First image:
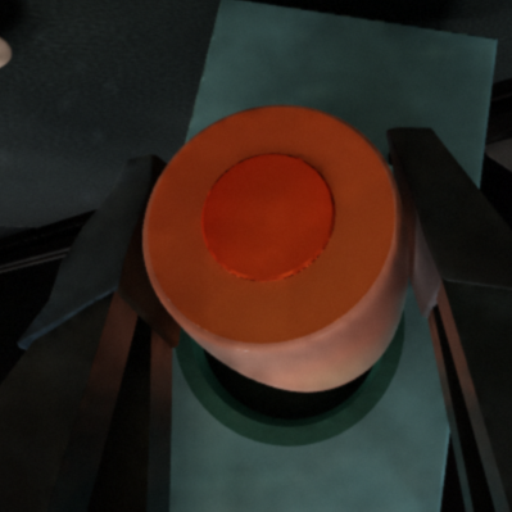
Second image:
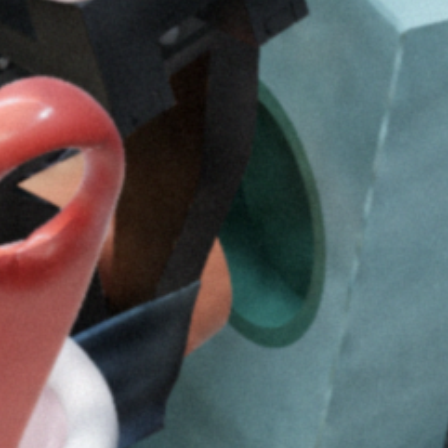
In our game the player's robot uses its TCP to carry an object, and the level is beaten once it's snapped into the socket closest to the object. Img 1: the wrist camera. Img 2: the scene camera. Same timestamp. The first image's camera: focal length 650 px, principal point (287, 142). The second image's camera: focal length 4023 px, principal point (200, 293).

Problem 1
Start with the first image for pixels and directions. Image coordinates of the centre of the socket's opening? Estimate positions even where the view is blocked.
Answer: (288, 319)
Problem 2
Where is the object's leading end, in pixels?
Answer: (307, 292)
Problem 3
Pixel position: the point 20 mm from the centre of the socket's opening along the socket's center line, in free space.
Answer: (282, 317)
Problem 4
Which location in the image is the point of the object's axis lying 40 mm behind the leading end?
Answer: (267, 214)
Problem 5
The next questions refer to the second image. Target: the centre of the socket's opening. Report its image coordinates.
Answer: (244, 205)
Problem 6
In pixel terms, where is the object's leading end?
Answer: (163, 236)
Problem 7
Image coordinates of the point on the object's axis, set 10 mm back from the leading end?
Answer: (116, 263)
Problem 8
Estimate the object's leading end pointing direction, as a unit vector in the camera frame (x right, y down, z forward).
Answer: [0.77, -0.45, 0.44]
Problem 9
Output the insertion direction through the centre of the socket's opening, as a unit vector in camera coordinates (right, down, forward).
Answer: [0.85, -0.23, 0.47]
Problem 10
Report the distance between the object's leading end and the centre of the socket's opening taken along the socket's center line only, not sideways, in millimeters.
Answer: 12.7 mm
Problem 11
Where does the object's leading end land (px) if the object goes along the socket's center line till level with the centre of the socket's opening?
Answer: (229, 219)
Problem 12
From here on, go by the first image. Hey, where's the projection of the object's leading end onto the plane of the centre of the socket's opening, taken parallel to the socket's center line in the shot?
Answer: (309, 295)
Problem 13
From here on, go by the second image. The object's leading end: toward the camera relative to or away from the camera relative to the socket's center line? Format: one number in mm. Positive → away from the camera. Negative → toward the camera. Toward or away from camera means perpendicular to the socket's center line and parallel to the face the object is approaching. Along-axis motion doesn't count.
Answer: +6.3
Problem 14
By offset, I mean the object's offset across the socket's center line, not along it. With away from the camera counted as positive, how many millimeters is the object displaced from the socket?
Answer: 6.3 mm
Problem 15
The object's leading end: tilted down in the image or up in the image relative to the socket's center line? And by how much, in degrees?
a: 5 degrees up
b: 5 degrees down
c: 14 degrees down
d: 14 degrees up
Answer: d
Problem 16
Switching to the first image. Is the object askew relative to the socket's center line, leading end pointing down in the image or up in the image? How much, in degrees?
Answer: Down, 12 degrees
